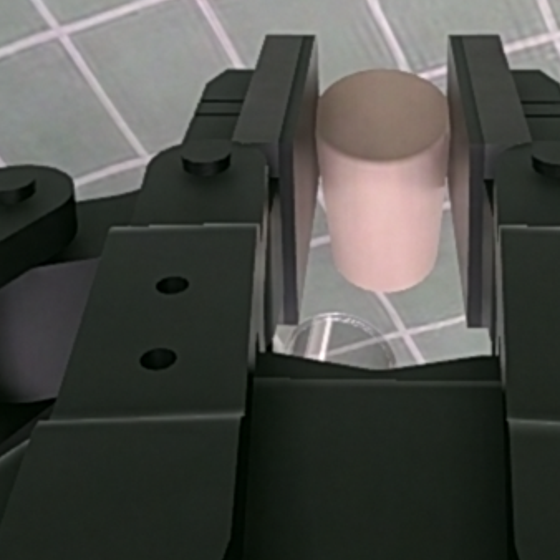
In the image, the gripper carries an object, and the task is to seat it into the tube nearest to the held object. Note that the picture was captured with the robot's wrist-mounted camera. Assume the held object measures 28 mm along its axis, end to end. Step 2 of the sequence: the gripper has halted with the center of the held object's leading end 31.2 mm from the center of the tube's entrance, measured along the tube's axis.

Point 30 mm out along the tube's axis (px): (372, 240)
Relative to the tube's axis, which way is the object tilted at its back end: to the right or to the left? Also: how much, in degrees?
11 degrees left
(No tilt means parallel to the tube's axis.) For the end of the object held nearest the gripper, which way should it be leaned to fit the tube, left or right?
right
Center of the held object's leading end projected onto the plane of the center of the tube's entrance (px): (349, 378)
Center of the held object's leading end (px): (384, 252)
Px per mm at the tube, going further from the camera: 5.2
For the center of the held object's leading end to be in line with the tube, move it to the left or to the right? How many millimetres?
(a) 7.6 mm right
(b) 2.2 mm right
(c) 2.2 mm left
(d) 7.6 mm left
c
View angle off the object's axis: 40 degrees
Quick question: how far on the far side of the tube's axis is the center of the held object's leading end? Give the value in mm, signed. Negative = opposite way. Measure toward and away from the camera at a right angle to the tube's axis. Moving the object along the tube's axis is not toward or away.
-2.6
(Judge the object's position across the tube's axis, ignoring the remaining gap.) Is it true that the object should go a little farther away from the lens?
Yes
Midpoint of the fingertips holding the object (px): (382, 121)
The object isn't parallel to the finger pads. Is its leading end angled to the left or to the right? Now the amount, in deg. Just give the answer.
0 degrees
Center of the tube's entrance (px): (340, 361)
